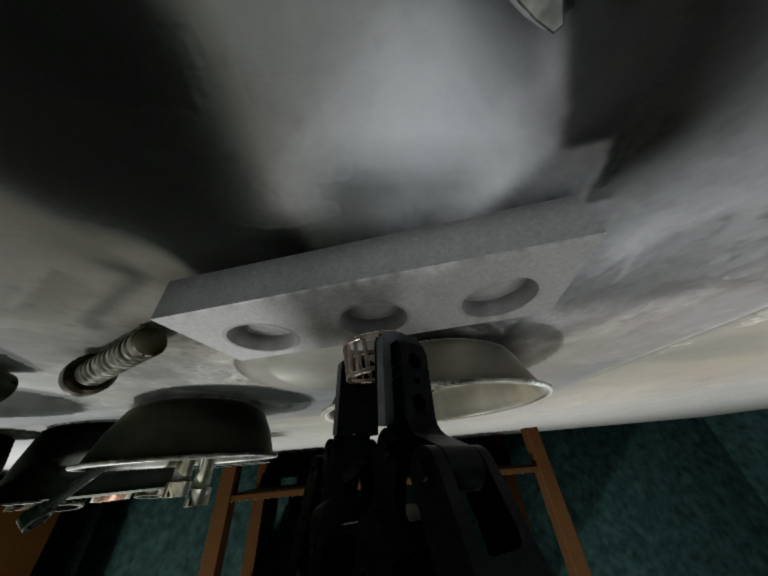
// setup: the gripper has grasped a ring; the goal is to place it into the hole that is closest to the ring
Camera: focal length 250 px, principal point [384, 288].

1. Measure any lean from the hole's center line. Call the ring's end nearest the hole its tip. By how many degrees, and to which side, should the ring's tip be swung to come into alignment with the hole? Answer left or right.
6.2 degrees, right

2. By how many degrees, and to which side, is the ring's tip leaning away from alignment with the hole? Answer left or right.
6.2 degrees, left

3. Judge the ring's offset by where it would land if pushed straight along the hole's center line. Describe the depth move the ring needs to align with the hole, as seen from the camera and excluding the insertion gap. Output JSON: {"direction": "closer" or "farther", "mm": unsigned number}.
{"direction": "closer", "mm": 2.0}

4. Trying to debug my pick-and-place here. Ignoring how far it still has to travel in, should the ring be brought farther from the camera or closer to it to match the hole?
Closer

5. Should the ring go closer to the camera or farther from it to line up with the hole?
Closer

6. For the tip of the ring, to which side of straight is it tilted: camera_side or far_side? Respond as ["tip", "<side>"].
["tip", "camera_side"]

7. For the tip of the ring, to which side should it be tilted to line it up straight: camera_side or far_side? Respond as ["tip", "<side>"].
["tip", "far_side"]

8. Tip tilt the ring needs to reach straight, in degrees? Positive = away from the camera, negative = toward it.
+5.3°
